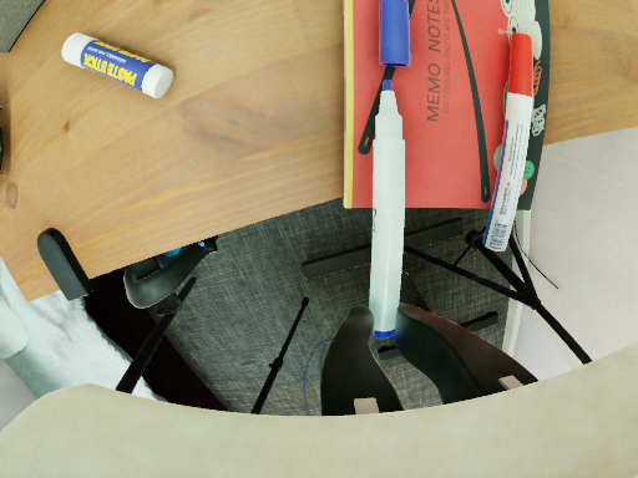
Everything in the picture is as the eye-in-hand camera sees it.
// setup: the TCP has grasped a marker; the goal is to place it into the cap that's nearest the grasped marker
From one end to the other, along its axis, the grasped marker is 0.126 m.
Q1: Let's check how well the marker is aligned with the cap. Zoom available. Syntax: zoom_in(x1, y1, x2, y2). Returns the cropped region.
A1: zoom_in(310, 30, 440, 160)
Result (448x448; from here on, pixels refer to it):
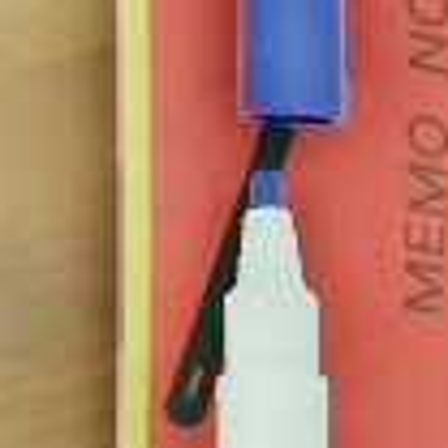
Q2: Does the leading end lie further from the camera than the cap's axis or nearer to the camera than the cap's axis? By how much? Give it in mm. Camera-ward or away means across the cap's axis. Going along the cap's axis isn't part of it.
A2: Hard to tell from this view: probably between 24.0 mm nearer and 5.0 mm nearer. I'd look again from closer, or from another side.
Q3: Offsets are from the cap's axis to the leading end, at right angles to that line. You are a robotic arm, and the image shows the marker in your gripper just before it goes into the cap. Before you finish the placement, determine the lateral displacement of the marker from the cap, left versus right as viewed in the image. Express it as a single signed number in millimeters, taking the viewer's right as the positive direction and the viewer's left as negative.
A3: -3.6 mm
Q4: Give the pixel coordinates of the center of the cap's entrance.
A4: (292, 119)
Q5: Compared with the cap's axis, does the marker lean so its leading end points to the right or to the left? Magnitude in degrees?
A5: 3° left
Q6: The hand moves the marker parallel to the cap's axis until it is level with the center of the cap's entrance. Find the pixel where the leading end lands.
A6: (266, 109)
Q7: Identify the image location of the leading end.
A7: (266, 173)
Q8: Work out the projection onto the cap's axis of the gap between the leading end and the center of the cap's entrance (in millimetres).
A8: 9.2
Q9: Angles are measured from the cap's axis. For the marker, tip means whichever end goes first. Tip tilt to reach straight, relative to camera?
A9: 14° toward the camera.
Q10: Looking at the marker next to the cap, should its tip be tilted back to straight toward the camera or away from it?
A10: Its tip should be tilted back toward the camera.
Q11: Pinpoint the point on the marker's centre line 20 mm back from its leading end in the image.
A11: (270, 312)
